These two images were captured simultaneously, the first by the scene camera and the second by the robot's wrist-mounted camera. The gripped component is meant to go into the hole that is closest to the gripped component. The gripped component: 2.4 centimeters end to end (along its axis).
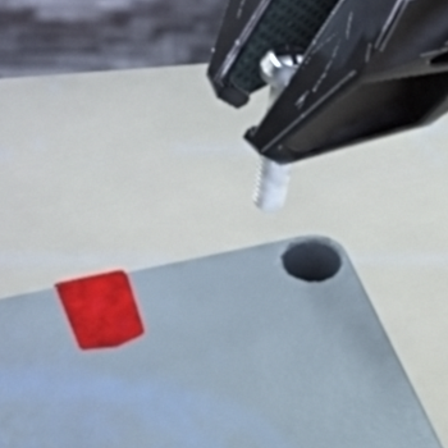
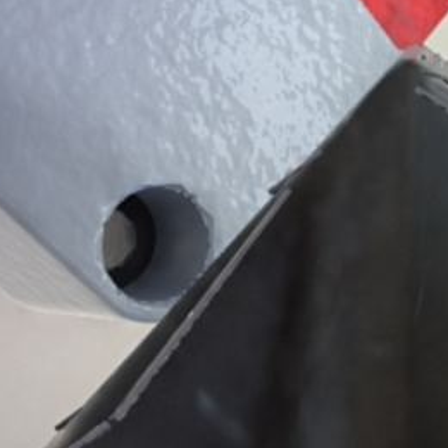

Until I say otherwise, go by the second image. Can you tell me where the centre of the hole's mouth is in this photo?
[159, 244]
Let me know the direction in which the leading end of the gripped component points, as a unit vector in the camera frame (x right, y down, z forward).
[-0.57, -0.07, 0.82]
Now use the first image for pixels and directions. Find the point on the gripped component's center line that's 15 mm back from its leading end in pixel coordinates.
[282, 113]
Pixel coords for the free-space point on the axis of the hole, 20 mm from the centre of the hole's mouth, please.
[314, 148]
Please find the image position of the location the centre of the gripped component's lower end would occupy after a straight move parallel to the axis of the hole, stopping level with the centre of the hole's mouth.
[268, 269]
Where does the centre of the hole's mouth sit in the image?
[312, 260]
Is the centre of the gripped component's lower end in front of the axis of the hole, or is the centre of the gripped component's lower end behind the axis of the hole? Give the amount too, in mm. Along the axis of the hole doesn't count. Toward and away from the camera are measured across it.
2 mm in front
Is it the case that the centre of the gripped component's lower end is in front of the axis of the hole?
Yes
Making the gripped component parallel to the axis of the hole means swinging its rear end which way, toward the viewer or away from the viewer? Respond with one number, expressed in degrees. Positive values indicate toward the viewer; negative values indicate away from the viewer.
1
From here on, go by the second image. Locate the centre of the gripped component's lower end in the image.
[307, 182]
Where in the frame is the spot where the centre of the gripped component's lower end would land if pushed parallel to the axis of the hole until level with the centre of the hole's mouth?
[215, 180]
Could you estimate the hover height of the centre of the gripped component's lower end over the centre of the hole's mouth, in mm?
12
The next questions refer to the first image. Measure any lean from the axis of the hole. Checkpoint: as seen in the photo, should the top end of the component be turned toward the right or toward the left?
left
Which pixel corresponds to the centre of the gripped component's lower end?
[268, 204]
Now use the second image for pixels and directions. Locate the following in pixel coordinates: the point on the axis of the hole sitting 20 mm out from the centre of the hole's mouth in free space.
[319, 262]
